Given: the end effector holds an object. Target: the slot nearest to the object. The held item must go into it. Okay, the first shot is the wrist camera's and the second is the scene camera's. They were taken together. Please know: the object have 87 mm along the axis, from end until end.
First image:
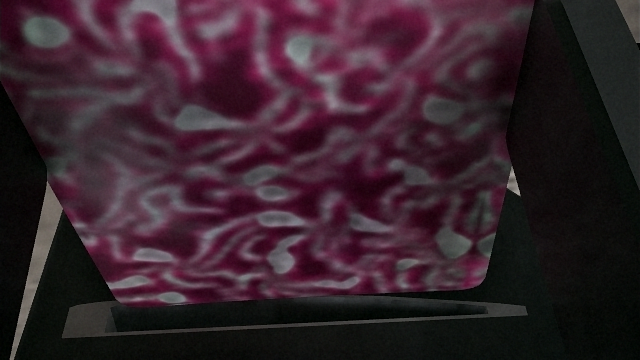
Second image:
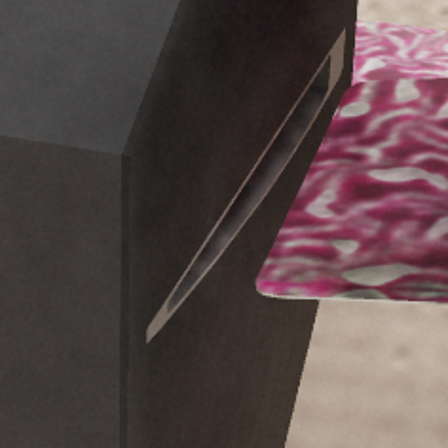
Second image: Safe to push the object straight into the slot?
Not yet. Tilt the object's back end 8° toward the bottom of the picture, pivoting on its leading end. Then push it straight in.

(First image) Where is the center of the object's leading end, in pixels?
[301, 297]

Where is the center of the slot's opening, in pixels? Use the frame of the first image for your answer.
[300, 307]

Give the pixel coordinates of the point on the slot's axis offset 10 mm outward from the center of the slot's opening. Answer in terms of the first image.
[300, 270]

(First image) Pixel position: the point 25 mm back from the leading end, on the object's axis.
[286, 202]

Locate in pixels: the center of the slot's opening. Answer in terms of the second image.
[255, 189]

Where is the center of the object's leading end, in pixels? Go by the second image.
[303, 180]

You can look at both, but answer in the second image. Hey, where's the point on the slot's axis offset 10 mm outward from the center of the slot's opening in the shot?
[334, 202]

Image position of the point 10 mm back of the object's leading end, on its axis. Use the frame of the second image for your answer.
[386, 182]

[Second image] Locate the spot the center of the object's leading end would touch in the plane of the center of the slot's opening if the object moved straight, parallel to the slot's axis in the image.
[256, 173]

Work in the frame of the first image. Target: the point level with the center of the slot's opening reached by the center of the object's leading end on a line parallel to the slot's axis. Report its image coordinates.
[300, 319]

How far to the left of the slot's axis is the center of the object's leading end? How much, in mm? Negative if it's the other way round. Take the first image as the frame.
-0.2
